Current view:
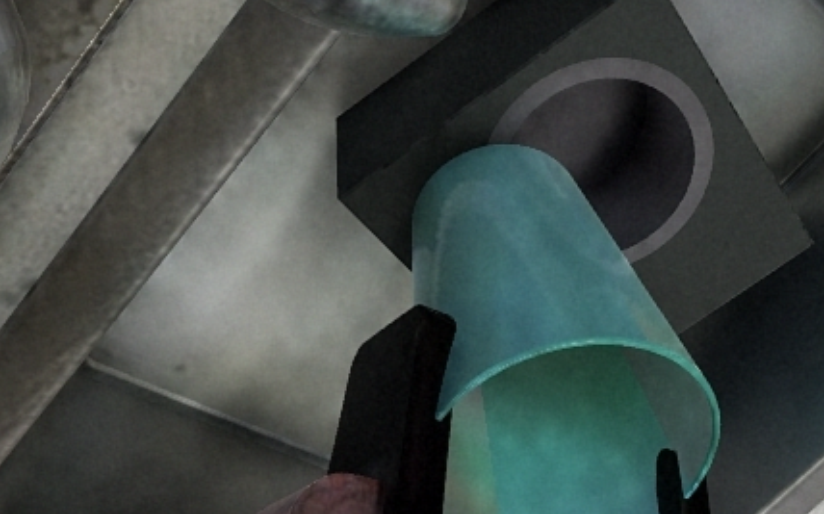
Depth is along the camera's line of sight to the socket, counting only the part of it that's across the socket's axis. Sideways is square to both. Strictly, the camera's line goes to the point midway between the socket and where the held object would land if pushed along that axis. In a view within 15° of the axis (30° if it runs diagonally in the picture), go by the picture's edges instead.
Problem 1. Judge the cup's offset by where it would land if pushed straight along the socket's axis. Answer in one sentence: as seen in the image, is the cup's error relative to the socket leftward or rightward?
Its error is leftward.
